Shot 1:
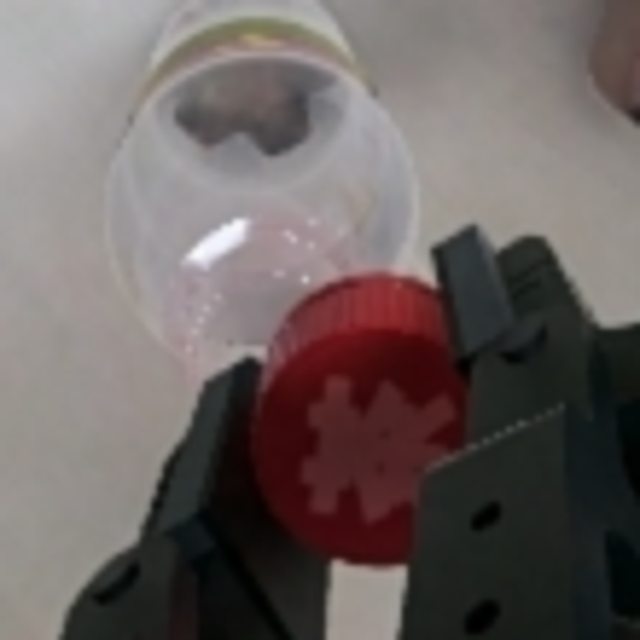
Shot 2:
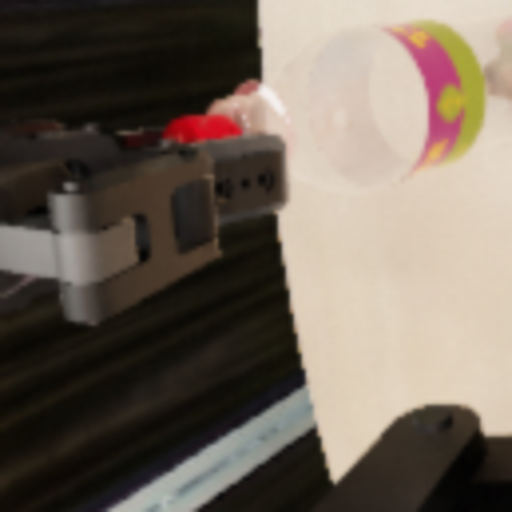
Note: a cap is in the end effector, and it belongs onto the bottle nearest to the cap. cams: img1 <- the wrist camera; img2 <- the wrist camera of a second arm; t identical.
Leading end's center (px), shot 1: (378, 385)
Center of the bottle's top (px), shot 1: (276, 361)
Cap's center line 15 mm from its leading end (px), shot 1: (379, 447)
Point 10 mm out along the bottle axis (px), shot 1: (279, 396)
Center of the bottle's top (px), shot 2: (228, 139)
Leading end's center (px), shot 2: (223, 164)
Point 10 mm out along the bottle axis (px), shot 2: (206, 144)
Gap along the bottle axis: 14.0 mm
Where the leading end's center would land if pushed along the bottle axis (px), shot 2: (253, 155)
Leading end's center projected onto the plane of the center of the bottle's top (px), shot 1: (365, 337)
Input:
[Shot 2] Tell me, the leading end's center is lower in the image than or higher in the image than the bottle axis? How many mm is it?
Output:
Lower, 6.7 mm
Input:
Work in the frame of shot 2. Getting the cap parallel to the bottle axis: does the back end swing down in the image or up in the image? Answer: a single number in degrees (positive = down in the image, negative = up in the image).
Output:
5
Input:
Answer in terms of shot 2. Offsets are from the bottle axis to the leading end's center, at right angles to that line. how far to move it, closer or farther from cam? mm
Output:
farther, 10.6 mm
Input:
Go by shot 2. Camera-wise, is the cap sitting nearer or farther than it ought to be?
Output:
nearer
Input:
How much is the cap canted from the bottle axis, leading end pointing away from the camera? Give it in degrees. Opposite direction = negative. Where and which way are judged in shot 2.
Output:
-5
